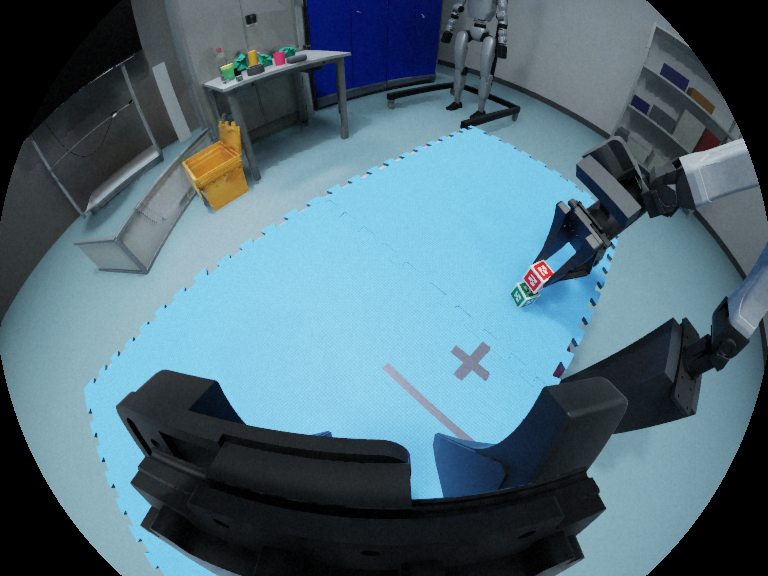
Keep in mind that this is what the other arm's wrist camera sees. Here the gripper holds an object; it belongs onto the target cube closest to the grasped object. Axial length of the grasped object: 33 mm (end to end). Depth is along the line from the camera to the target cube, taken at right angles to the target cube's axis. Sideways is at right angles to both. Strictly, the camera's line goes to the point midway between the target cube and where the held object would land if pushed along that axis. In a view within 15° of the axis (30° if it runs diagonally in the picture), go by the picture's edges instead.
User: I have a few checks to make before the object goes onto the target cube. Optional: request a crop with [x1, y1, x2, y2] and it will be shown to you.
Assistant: [470, 230, 570, 330]
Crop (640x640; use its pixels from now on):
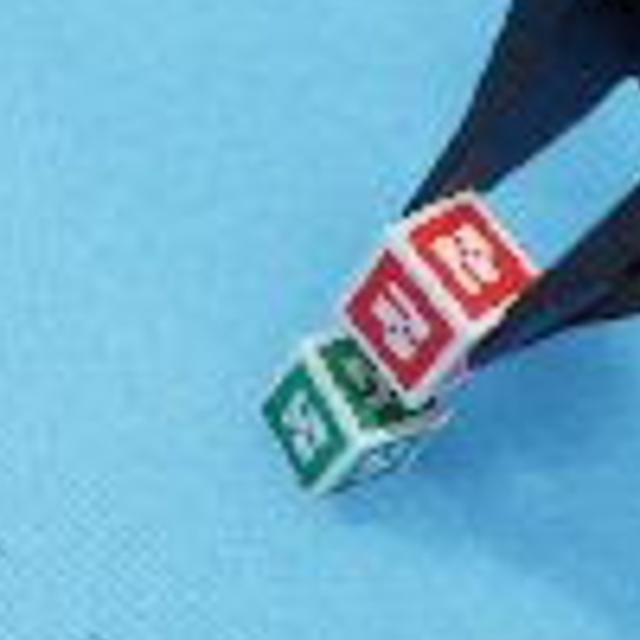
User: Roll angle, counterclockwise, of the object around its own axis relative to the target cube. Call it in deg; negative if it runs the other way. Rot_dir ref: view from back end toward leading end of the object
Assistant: 9
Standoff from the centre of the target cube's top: 18 mm
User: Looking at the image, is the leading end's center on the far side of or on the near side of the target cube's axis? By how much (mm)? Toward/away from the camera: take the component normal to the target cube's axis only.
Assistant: Unclear from this view: somewhere between 3 mm to the near side and 7 mm to the far side. I'd look again from closer, or from another side.
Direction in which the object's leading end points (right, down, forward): [0.00, 0.52, 0.85]
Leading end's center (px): (411, 334)
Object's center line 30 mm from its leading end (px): (465, 265)
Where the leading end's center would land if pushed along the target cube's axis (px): (381, 372)
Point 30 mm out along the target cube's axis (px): (429, 312)
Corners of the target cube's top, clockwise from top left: (298, 339), (391, 309), (453, 414), (360, 449)
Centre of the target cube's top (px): (377, 377)
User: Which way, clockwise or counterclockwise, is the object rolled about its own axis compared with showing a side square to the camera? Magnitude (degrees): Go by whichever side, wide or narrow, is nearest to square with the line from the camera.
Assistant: Clockwise, 15°
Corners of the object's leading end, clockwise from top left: (330, 308), (411, 262), (489, 360), (410, 411)
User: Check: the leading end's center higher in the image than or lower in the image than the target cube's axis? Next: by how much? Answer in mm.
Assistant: 0 mm
